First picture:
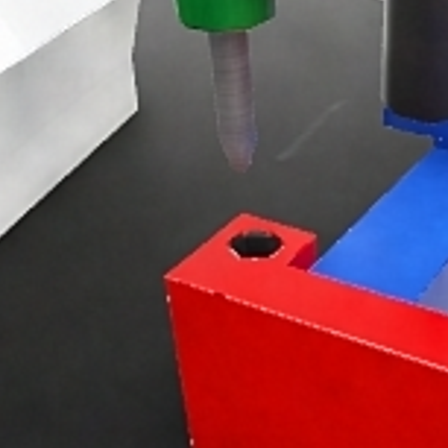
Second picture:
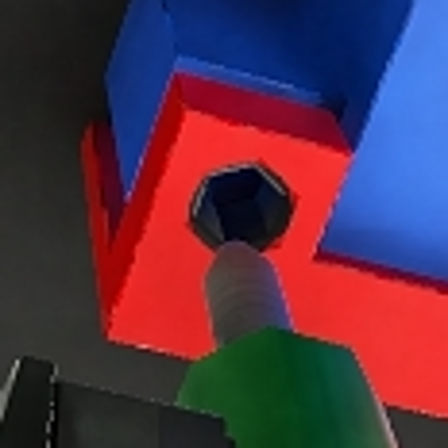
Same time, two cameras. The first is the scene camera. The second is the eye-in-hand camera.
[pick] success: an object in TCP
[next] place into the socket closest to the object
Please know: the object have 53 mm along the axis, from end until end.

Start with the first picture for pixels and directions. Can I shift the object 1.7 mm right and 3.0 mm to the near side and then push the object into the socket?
Yes. It's already straight, so go ahead.

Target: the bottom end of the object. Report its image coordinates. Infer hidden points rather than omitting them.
(240, 168)

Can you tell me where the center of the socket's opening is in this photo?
(256, 243)

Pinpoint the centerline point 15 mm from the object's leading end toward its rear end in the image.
(232, 79)

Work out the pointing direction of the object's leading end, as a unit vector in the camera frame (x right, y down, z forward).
[-0.01, 0.75, 0.66]

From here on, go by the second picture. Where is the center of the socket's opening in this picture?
(241, 210)

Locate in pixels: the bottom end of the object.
(233, 254)

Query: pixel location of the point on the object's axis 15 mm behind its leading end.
(256, 348)

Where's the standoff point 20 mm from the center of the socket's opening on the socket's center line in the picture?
(276, 322)

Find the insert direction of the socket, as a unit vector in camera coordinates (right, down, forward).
[-0.08, -0.39, 0.92]

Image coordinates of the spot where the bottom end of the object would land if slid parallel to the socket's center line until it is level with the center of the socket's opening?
(214, 186)

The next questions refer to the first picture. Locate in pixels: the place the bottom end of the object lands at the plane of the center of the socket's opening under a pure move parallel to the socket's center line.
(245, 235)

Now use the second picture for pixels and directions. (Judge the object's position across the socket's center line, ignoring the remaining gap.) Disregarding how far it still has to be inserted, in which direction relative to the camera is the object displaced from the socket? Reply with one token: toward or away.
toward

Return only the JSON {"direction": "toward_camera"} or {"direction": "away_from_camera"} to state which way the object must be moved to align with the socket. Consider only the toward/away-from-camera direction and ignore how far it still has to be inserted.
{"direction": "away_from_camera"}
